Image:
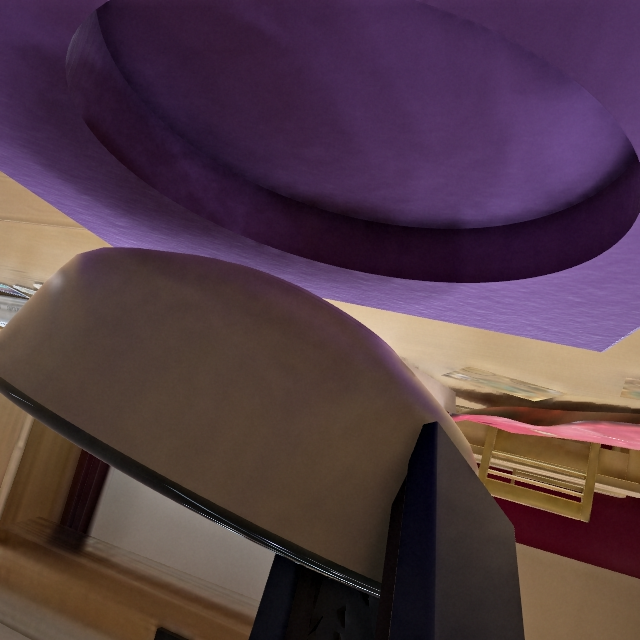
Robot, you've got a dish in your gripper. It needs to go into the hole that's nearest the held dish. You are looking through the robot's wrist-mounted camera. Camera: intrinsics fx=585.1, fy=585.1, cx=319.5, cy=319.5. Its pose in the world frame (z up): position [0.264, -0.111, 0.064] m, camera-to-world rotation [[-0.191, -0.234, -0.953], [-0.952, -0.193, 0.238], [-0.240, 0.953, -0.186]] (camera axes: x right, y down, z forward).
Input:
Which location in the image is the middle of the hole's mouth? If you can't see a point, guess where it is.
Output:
(343, 190)
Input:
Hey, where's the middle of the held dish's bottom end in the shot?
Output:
(302, 320)
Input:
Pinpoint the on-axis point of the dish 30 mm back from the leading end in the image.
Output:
(227, 459)
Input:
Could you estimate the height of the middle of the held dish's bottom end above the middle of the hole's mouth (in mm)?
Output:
17.1 mm
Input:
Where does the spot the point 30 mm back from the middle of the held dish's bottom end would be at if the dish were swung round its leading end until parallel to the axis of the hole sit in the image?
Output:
(263, 472)
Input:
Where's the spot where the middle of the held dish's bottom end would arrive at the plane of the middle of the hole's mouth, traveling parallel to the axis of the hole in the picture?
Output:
(322, 240)
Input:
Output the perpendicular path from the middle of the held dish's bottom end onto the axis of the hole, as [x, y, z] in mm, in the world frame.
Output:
[25.7, -8.4, 0.0]
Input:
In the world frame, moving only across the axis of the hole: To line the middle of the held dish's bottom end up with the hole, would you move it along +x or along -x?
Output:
+x
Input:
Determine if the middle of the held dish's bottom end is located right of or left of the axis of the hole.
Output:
Left
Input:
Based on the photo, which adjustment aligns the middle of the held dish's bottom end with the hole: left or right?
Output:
Right
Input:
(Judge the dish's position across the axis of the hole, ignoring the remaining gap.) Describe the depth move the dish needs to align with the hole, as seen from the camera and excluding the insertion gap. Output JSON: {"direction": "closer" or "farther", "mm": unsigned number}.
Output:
{"direction": "closer", "mm": 27.0}
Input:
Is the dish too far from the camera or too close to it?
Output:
Too far from the camera, by 27.0 mm.
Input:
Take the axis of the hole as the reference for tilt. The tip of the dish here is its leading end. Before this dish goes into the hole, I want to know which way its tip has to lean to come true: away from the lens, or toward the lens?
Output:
Toward the lens
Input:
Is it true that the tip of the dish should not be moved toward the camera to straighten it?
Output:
No
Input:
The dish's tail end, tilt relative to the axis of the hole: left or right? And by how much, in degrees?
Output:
Left, 13°
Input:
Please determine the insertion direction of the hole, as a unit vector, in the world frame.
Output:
[0.00, 0.00, -1.00]
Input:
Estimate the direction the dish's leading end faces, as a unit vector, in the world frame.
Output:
[-0.10, -0.21, -0.97]
